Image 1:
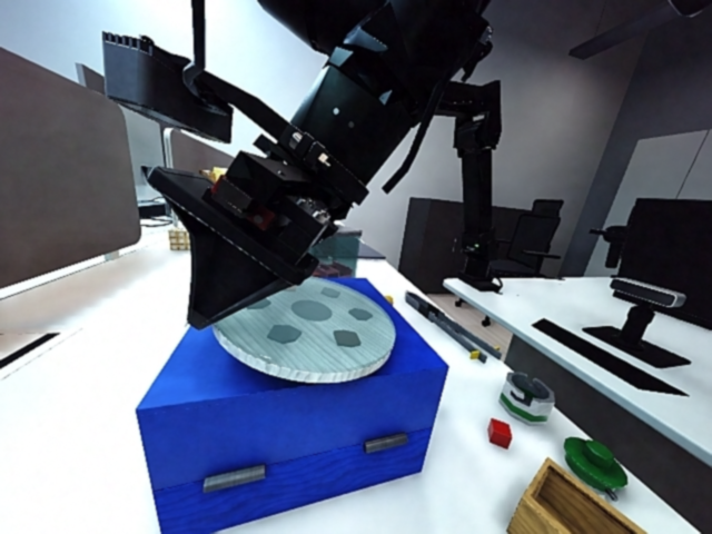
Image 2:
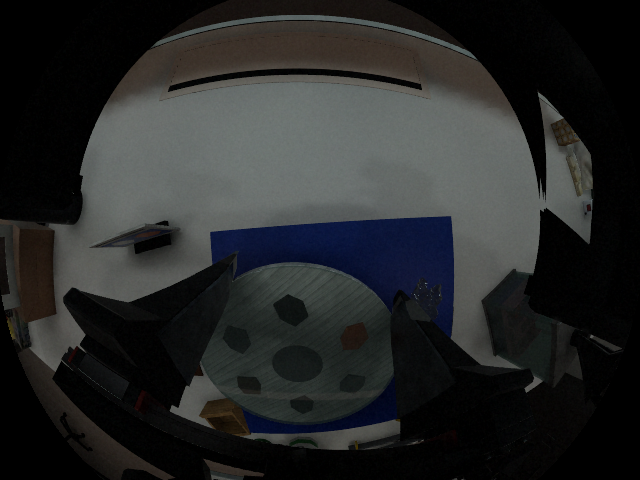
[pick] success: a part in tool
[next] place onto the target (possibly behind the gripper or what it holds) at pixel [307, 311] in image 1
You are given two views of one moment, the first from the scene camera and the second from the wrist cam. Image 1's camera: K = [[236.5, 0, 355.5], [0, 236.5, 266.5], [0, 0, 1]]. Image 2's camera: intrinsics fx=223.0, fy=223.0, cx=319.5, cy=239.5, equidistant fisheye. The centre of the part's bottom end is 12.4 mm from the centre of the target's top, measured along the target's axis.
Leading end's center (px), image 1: (310, 317)
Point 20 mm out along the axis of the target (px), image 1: (308, 290)
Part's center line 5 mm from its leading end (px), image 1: (311, 311)
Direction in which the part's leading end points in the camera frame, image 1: [-0.26, 0.93, 0.26]
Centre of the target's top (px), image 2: (347, 347)
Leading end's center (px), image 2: (297, 358)
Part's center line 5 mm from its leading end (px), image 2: (297, 363)
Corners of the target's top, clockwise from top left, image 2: (209, 231), (451, 215), (439, 405), (249, 433)
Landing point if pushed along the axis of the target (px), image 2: (298, 349)
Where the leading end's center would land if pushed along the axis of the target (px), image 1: (309, 332)
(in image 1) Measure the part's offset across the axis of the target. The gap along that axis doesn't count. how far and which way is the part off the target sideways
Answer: 2.3 mm right
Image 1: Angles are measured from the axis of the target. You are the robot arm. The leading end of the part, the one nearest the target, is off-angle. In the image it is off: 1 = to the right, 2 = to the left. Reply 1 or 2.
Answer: 2
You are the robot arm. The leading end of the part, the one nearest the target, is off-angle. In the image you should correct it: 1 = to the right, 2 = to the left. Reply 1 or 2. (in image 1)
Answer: 1
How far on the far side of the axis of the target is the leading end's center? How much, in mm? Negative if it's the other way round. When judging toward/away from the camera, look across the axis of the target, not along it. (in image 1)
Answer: -32.9
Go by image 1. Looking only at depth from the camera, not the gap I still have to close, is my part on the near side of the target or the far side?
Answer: It's on the near side.
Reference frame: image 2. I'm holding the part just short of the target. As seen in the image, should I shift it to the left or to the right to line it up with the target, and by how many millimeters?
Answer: To the right, 32.6 mm
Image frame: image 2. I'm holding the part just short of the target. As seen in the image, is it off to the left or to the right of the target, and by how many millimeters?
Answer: To the left, 32.6 mm
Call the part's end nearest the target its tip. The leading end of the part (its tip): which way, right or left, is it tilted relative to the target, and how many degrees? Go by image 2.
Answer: Right, 2.5°
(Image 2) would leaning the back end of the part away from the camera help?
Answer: no
